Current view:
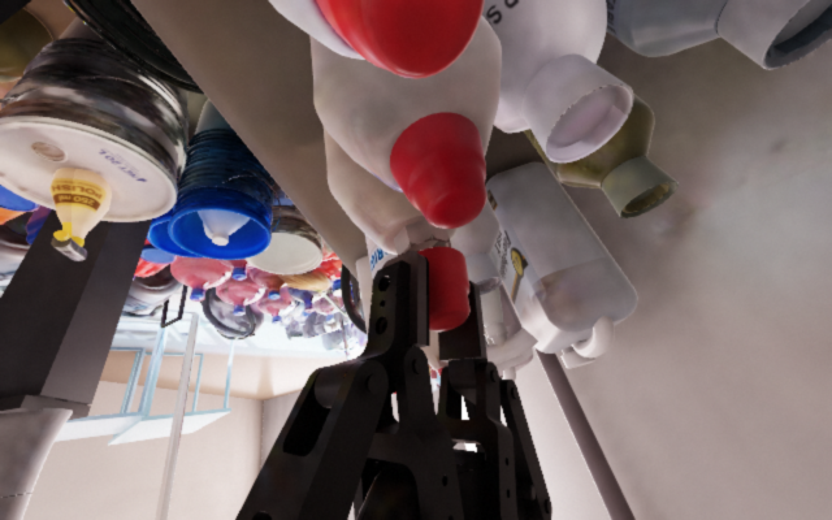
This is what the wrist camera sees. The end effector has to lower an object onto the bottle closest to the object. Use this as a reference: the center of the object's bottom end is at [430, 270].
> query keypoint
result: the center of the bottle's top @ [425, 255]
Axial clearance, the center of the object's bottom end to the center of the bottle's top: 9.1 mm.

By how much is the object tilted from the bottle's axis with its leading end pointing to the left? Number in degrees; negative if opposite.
2
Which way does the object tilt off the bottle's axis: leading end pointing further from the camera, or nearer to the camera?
Further
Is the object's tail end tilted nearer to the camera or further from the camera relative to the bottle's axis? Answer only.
Nearer
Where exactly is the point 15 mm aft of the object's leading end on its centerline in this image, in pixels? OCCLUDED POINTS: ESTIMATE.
[439, 296]
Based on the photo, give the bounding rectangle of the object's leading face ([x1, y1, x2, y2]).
[395, 244, 464, 291]
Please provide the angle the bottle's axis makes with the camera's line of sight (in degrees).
59°
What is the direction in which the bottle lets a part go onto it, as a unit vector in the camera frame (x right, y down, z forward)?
[-0.23, -0.83, 0.51]
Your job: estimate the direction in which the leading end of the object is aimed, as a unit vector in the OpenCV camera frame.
[-0.23, -0.74, 0.63]
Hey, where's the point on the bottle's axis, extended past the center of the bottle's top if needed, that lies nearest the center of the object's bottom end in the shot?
[430, 270]
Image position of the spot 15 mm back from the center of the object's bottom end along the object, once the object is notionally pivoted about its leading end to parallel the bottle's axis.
[438, 298]
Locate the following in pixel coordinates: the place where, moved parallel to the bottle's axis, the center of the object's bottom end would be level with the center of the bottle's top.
[425, 255]
